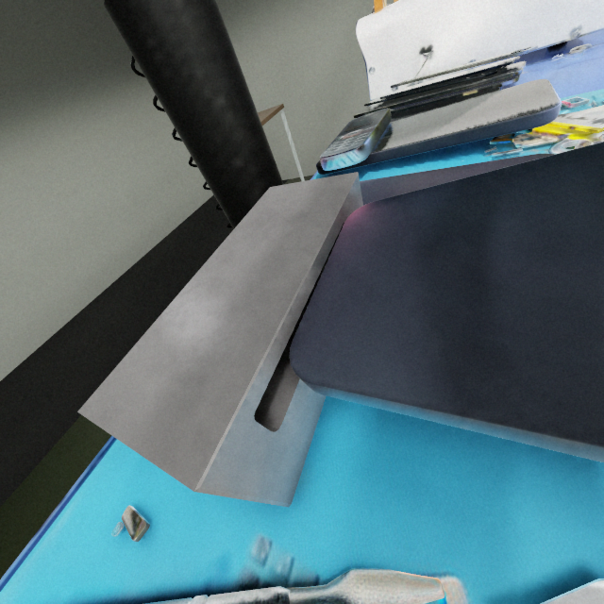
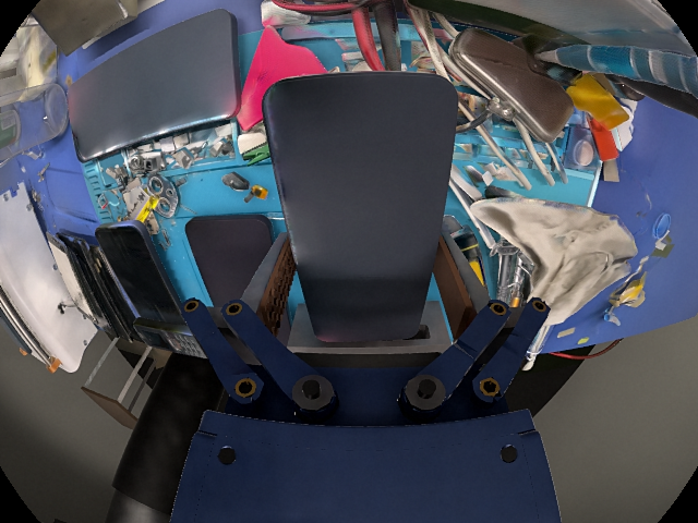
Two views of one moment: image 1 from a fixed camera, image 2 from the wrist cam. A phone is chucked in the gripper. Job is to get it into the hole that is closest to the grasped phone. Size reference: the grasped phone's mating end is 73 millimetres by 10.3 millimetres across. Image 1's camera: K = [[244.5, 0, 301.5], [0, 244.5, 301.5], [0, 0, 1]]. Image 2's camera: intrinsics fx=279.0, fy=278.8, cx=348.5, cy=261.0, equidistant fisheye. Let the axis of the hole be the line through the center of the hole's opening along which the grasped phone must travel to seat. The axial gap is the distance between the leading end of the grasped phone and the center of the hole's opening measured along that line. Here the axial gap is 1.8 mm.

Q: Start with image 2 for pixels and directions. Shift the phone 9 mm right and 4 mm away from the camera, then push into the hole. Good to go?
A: No. Tilt the phone's back end 9 degrees away from the camera, pivoting on its leading end. Then make that move, and push it straight in.
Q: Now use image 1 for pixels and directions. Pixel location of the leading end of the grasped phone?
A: (327, 280)
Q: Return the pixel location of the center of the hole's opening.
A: (317, 307)
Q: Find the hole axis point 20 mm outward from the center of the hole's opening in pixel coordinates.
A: (378, 314)
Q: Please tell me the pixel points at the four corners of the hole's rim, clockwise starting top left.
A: (344, 220), (351, 250), (277, 435), (252, 418)
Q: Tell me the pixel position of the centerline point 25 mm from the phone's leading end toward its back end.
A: (405, 275)
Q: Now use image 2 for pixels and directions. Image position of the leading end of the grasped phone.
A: (366, 336)
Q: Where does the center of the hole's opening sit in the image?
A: (378, 333)
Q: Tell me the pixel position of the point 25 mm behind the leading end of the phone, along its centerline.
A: (366, 316)
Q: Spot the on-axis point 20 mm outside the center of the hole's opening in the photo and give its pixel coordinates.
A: (378, 314)
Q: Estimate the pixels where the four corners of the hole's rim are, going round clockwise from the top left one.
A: (327, 326), (427, 324), (430, 338), (325, 341)
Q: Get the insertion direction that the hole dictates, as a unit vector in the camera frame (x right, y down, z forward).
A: [0.05, 0.83, 0.56]
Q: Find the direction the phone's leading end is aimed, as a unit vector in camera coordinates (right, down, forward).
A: [0.06, 0.73, 0.68]
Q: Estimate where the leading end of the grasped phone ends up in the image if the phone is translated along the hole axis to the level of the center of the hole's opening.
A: (366, 337)
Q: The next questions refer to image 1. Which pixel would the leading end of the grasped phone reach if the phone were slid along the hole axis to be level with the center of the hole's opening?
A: (322, 280)
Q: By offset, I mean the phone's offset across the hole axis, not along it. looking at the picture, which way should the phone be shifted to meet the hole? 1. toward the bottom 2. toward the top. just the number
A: 1
